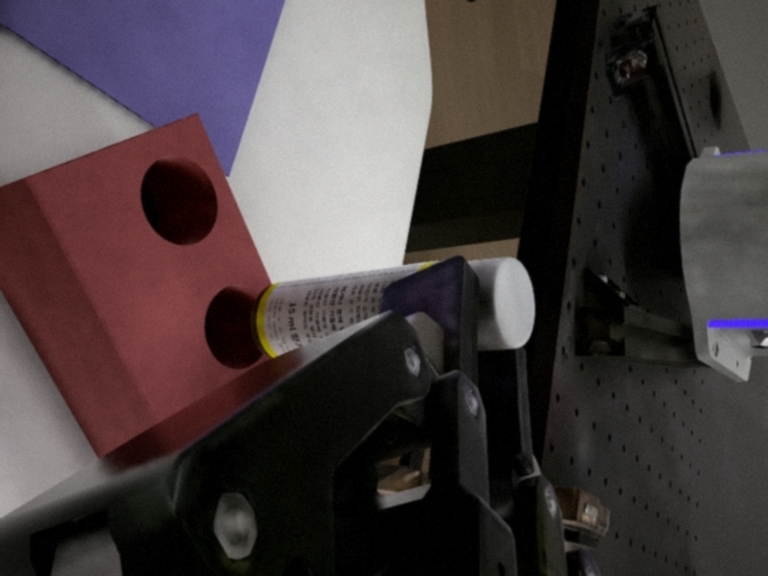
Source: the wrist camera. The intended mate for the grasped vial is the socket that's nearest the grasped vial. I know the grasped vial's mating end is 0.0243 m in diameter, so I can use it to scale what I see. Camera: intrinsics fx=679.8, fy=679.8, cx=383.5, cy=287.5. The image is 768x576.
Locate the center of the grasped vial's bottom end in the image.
[278, 322]
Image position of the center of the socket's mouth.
[239, 326]
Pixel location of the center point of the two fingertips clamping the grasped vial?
[457, 317]
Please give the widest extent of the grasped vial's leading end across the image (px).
79 px
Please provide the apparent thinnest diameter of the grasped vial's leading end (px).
58 px
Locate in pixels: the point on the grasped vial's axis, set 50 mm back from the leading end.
[416, 312]
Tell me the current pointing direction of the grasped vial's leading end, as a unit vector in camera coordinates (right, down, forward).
[-0.79, 0.08, 0.60]
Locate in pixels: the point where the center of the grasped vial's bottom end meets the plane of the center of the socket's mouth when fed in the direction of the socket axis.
[251, 324]
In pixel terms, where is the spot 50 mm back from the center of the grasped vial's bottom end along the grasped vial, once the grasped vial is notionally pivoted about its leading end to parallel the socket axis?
[415, 313]
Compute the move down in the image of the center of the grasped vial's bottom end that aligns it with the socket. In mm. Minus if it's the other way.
0.5
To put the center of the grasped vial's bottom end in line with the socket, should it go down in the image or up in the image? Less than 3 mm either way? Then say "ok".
ok
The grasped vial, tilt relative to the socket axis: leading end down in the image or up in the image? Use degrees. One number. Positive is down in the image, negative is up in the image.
0
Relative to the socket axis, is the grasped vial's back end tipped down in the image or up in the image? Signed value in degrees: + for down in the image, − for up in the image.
0
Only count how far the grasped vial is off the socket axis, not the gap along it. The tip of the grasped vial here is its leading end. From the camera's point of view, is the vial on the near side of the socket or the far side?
The far side.
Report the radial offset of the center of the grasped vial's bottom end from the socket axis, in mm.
4.9 mm
